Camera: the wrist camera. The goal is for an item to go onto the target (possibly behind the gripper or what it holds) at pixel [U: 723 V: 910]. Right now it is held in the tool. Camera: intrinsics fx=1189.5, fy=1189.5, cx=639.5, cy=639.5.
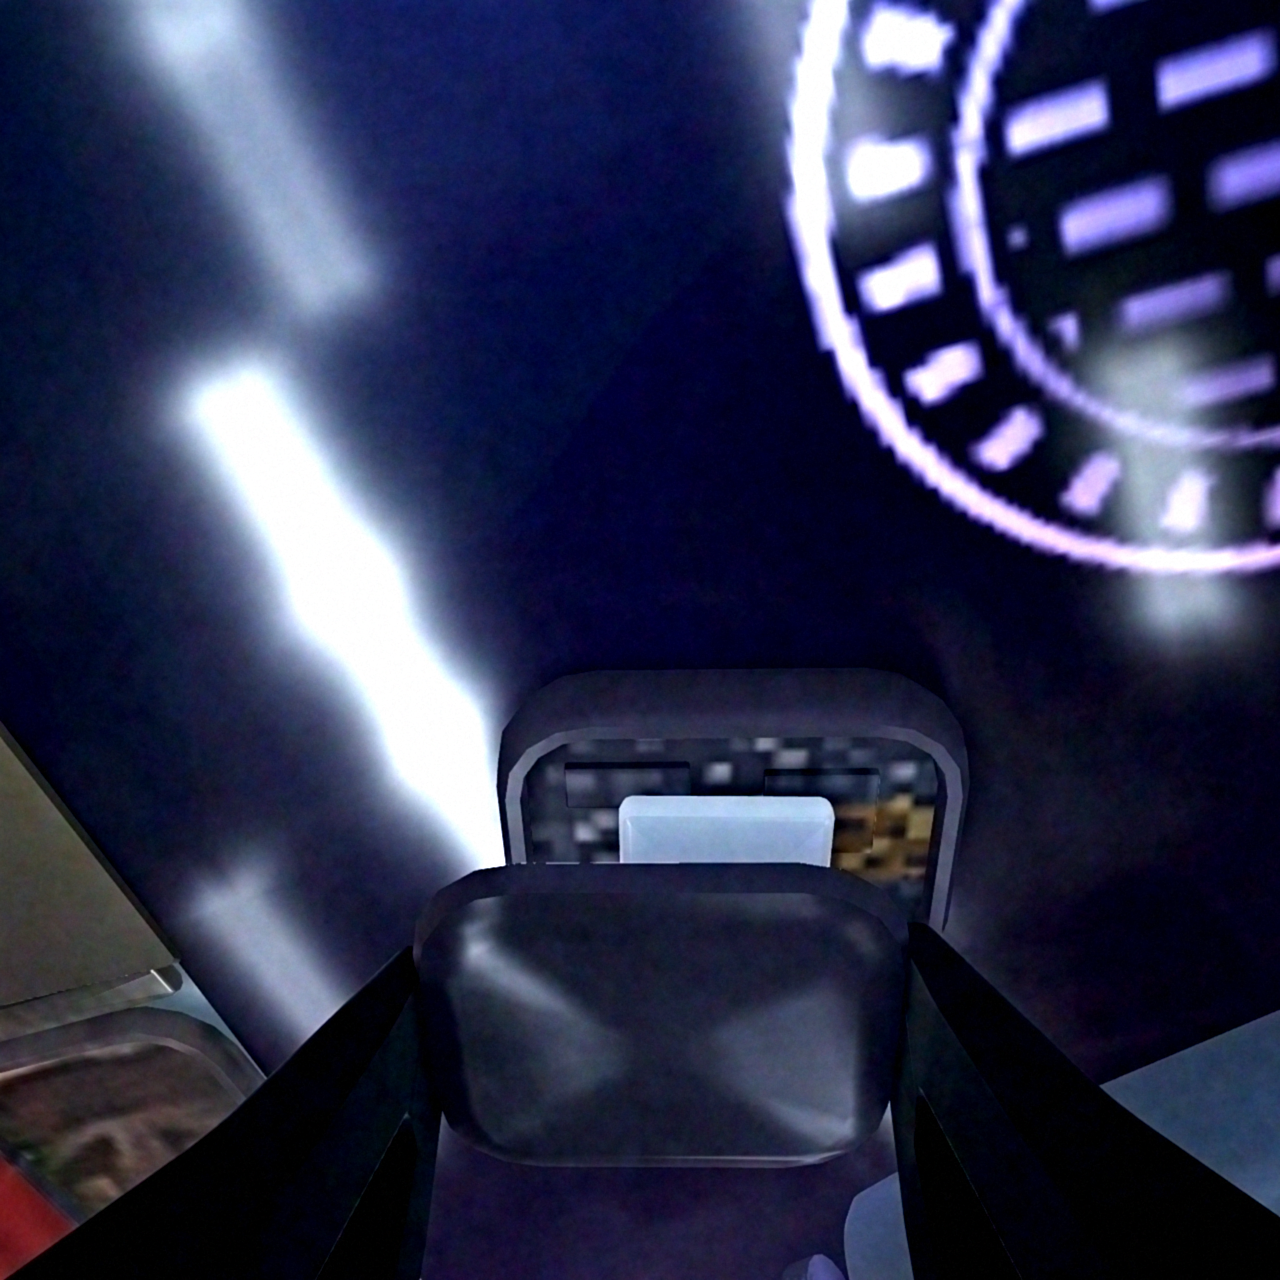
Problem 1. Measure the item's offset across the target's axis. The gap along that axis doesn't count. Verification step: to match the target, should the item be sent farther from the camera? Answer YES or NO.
NO
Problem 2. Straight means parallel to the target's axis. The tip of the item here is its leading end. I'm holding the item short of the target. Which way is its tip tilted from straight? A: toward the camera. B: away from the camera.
B
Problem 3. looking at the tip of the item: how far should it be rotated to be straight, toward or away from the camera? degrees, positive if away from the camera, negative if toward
-3°
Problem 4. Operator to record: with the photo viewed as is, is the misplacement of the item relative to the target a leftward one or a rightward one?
Leftward
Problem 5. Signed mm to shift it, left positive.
-6.0 mm
